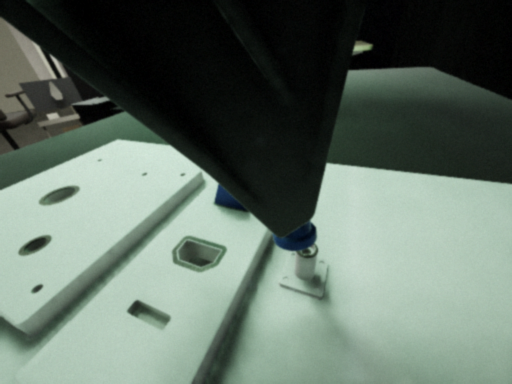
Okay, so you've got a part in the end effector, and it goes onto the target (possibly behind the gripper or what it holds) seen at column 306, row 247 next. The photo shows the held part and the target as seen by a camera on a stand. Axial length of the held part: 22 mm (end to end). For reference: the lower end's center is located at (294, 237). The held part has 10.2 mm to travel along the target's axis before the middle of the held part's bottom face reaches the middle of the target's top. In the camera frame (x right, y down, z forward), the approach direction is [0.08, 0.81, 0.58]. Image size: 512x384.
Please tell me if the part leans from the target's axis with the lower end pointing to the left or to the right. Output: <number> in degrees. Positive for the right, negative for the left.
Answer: 7.7

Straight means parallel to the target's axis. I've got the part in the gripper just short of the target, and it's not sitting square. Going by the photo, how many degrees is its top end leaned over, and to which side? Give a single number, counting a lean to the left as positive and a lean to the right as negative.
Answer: 7.7°

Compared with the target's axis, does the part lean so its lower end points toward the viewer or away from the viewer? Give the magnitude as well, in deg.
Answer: Toward, 11.4 degrees

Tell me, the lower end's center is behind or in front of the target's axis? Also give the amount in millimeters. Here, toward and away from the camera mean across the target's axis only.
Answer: In front, 4.9 mm
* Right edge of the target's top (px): (318, 249)
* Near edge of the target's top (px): (306, 257)
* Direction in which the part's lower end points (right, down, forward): [0.16, 0.91, 0.38]
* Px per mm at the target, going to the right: 2.7
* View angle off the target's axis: 39.8 degrees
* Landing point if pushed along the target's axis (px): (293, 256)
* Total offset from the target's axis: 6.5 mm
